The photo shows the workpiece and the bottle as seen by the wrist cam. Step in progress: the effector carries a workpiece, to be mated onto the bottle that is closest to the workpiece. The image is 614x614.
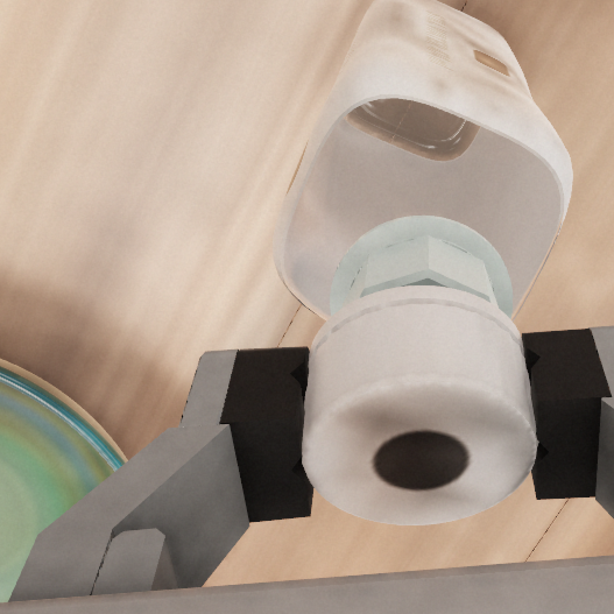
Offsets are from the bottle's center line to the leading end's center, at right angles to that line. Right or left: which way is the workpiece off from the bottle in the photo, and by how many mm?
Left, 0.7 mm
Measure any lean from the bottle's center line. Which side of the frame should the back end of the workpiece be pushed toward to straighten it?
Left
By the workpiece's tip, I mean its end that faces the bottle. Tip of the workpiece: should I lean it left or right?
Right.
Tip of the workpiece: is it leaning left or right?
Left.
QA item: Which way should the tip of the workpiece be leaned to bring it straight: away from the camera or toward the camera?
The tip should be leaned 18° away from the camera.
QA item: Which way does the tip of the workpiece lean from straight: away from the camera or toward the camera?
The tip leans 18° toward the camera.
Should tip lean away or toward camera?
away
